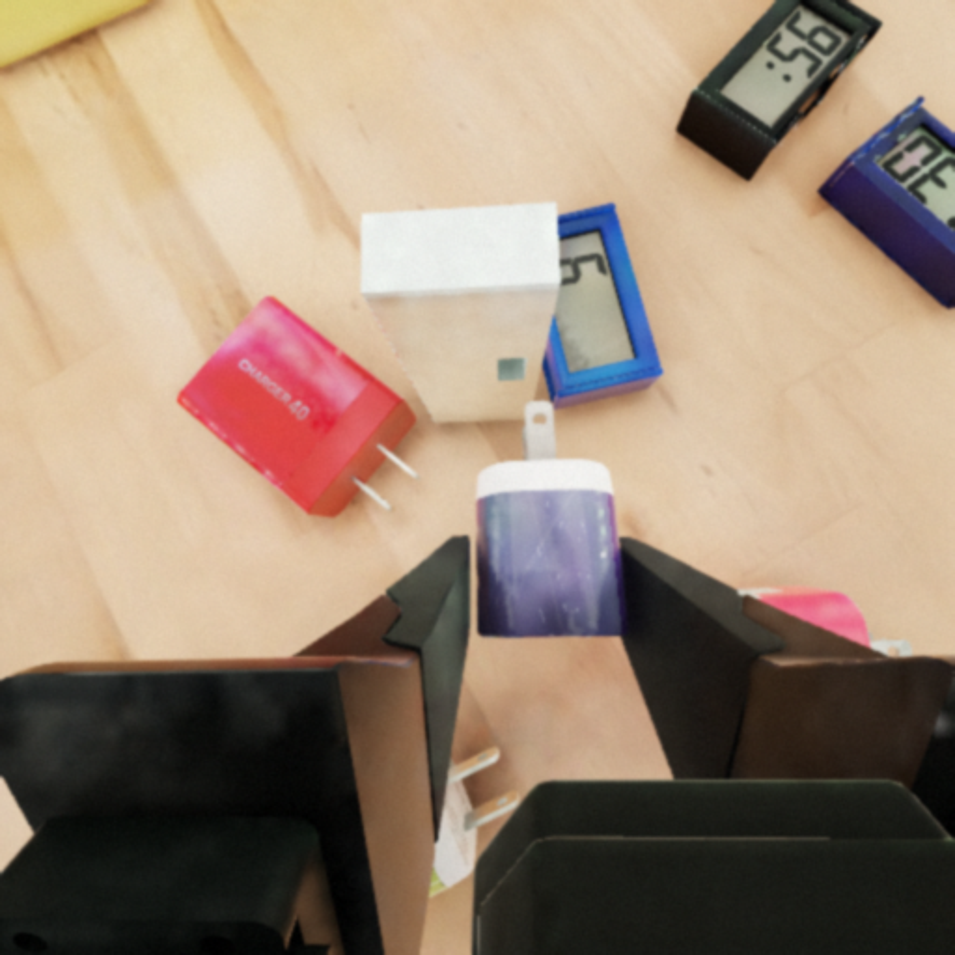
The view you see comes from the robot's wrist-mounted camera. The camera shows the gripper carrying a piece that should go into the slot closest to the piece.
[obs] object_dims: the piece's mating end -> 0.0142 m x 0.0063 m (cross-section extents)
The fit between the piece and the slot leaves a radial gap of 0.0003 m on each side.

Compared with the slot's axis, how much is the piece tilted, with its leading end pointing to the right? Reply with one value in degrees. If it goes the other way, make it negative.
-0.4
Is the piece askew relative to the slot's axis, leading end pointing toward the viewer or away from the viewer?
away
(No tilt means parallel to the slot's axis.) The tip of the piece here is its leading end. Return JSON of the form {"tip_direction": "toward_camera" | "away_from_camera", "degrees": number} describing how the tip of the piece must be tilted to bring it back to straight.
{"tip_direction": "toward_camera", "degrees": 9.9}
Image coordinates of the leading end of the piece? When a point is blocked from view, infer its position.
[536, 413]
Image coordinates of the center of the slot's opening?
[511, 370]
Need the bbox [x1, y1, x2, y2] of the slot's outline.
[497, 357, 527, 380]
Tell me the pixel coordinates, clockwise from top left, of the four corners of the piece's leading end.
[525, 400], [552, 399], [546, 425], [522, 426]
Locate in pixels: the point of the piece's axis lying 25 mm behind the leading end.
[542, 514]
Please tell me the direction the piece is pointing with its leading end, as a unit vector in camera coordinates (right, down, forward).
[-0.01, -0.95, 0.30]
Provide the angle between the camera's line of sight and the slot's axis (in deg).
69.3
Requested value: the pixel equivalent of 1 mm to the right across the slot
4.1
